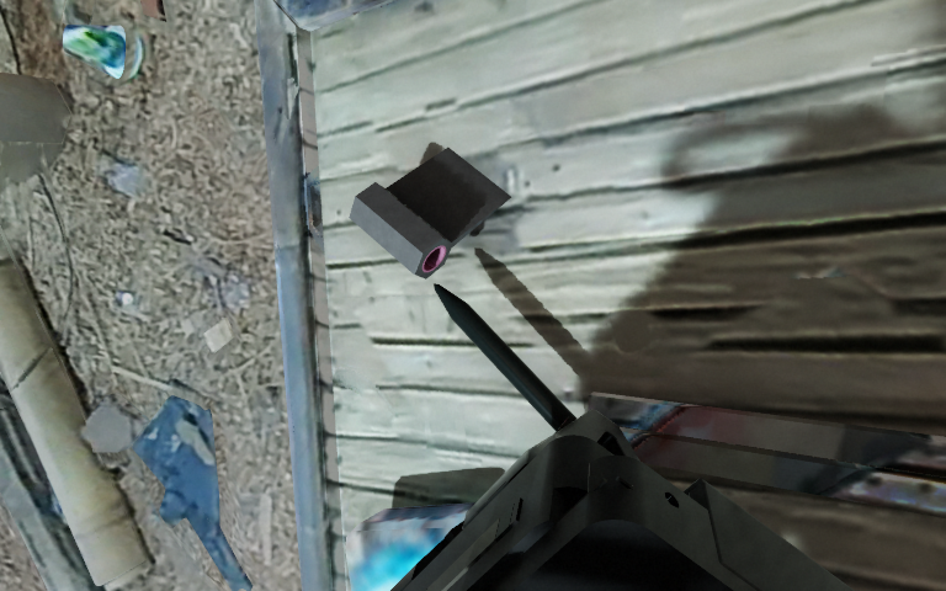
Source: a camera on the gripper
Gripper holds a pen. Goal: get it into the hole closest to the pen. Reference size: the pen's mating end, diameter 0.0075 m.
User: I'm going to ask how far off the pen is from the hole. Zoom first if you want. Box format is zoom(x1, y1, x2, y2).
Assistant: zoom(360, 230, 490, 360)
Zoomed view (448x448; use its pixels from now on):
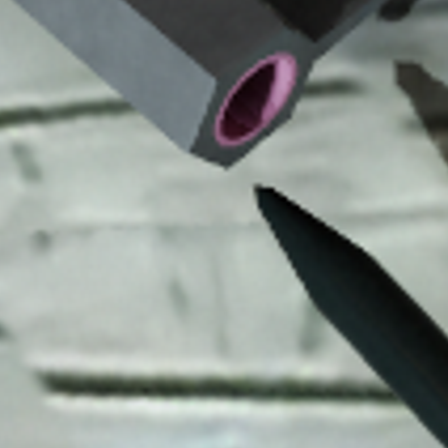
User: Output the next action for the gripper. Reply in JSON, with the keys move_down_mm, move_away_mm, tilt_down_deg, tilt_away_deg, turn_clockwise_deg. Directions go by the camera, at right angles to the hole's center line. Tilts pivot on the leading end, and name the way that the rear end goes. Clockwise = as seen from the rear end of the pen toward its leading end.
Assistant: {"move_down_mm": -6.3, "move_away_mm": -8.9, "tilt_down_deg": -5, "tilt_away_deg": -3, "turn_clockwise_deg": 0}
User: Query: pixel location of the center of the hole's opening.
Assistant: (256, 100)
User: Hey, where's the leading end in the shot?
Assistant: (252, 183)
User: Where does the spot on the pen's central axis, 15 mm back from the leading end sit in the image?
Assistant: (351, 289)
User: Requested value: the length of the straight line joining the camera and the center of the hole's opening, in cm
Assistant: 19.6 cm
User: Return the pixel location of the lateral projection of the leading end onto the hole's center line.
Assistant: (264, 107)
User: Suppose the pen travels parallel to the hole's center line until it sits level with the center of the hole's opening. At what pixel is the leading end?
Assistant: (244, 176)
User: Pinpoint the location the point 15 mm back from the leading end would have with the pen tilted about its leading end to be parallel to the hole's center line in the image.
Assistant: (359, 276)
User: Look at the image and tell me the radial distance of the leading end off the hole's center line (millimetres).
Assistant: 10.9
